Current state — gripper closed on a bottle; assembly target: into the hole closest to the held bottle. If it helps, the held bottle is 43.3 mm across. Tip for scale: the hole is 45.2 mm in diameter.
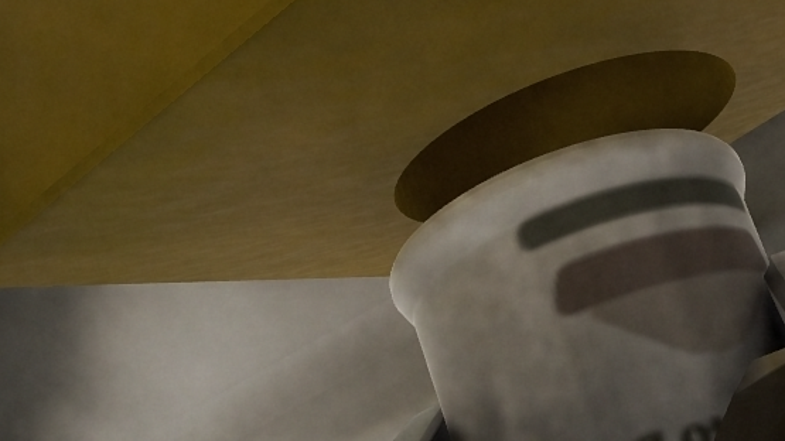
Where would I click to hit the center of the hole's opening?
(570, 144)
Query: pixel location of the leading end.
(569, 224)
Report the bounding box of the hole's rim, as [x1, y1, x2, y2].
[394, 50, 735, 225]
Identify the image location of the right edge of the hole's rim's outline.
(736, 81)
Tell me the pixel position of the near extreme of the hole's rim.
(548, 77)
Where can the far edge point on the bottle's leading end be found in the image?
(591, 278)
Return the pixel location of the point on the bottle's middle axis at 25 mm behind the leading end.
(643, 428)
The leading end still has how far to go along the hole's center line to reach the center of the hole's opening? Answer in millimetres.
10.9 mm
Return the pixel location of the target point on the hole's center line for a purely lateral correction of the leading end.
(600, 223)
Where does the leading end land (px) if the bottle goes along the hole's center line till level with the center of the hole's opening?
(539, 143)
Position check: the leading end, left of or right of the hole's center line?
left
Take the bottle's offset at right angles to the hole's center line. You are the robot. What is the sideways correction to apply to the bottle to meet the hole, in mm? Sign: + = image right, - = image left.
+3.6 mm
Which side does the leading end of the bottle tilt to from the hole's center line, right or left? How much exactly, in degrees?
0°
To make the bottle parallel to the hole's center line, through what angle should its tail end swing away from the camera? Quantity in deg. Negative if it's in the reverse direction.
5
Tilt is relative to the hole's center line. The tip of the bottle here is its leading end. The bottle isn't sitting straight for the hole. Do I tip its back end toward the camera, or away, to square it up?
Away
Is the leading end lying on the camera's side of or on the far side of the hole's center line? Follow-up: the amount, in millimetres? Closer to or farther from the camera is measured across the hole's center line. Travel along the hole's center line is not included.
camera's side, 4.5 mm
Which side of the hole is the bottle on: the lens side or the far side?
the lens side
